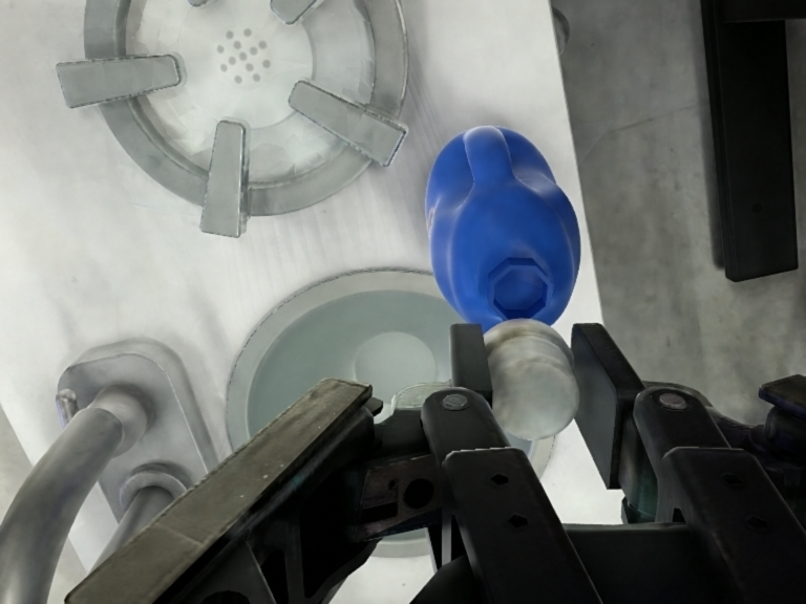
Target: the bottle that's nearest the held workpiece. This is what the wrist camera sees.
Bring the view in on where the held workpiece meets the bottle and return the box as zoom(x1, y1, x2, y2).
zoom(390, 240, 670, 520)
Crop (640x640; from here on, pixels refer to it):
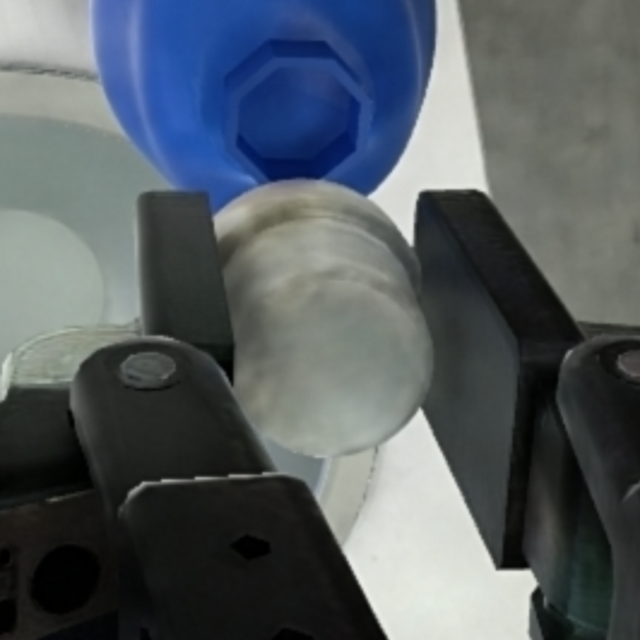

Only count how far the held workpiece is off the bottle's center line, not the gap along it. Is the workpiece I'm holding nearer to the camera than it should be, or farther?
It's farther than it should be.

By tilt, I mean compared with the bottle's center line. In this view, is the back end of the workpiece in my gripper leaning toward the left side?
No

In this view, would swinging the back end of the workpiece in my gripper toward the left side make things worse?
No

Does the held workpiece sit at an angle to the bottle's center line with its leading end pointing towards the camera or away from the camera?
Away

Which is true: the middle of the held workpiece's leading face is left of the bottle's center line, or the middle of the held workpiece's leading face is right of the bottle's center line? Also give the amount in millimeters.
Left, 5.9 mm
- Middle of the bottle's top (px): [298, 125]
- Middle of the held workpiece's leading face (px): [297, 287]
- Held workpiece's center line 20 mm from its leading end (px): [326, 353]
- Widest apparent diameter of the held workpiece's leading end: 231 px
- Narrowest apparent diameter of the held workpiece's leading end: 215 px
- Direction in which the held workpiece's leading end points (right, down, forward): [0.02, -0.23, 0.97]
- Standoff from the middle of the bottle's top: 40.5 mm
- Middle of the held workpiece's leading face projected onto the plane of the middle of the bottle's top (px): [259, 151]
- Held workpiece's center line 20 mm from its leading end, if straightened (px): [323, 377]
